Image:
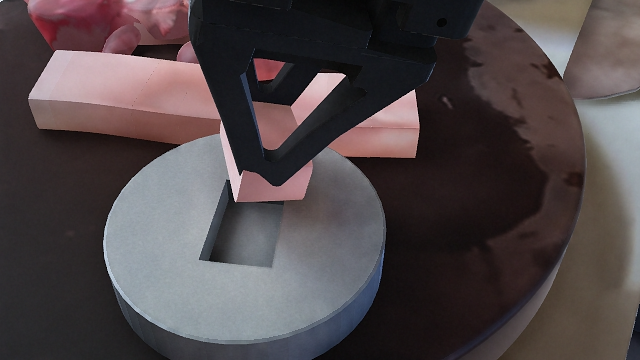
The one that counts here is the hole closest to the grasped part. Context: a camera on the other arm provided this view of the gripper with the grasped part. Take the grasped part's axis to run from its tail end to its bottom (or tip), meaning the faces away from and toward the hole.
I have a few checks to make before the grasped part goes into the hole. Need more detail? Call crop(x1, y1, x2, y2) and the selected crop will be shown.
crop(120, 70, 370, 320)
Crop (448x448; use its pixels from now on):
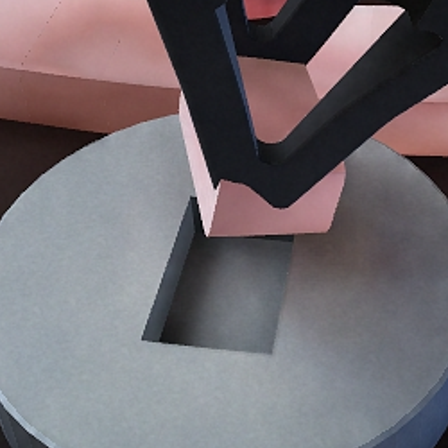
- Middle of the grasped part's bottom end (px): x=247, y=172
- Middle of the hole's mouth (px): x=226, y=270
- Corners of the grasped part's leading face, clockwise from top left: x=174, y=112, x=283, y=111, x=325, y=236, x=206, y=241
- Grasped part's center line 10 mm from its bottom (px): x=256, y=137
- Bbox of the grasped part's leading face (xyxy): [174, 111, 325, 241]
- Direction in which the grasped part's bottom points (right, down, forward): [-0.24, 0.70, 0.68]
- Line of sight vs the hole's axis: 41.7°
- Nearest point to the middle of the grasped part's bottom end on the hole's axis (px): x=224, y=245
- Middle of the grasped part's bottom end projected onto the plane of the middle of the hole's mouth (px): x=249, y=197

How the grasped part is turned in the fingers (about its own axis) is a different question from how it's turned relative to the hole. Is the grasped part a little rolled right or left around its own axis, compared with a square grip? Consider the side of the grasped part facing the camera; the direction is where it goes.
Right

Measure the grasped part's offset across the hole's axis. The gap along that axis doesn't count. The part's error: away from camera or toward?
Away from the camera.

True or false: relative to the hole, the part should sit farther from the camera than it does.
False

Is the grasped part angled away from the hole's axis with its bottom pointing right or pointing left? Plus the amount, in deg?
13.0° left

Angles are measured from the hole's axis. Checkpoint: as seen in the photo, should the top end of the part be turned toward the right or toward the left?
left

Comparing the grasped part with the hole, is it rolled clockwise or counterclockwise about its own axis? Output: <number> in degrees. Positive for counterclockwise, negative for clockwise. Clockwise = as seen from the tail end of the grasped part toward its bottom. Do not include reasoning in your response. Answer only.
22.8

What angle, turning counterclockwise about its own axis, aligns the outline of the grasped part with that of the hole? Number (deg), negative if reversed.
-22.8
